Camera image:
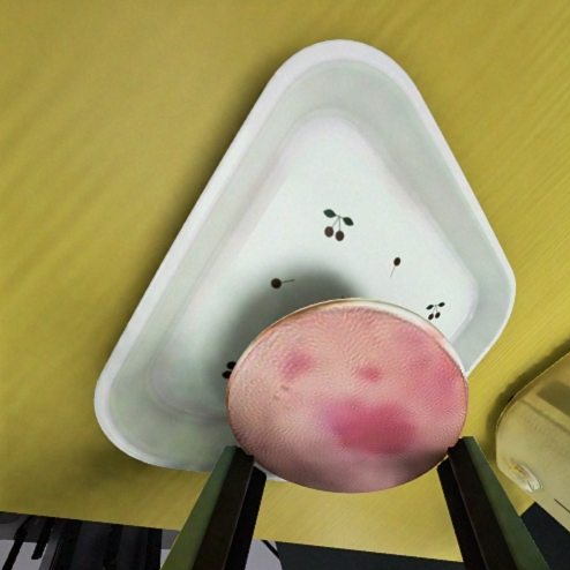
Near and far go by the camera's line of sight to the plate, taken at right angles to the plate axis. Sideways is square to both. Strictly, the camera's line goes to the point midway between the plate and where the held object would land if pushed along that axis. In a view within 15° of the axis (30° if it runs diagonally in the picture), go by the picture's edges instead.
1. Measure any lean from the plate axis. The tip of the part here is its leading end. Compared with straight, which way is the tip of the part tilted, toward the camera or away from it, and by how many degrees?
Away from the camera, 15°
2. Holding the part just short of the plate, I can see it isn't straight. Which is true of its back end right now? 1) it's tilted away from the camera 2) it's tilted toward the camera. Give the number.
2
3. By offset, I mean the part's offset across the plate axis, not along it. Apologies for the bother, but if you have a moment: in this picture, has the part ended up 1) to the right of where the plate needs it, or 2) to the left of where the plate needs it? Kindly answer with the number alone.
2
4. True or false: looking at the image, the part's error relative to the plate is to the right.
False
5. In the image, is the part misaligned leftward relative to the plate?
Yes
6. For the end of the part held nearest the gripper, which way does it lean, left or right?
left
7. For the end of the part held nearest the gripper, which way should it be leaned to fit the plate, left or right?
right
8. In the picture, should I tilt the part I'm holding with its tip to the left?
Yes
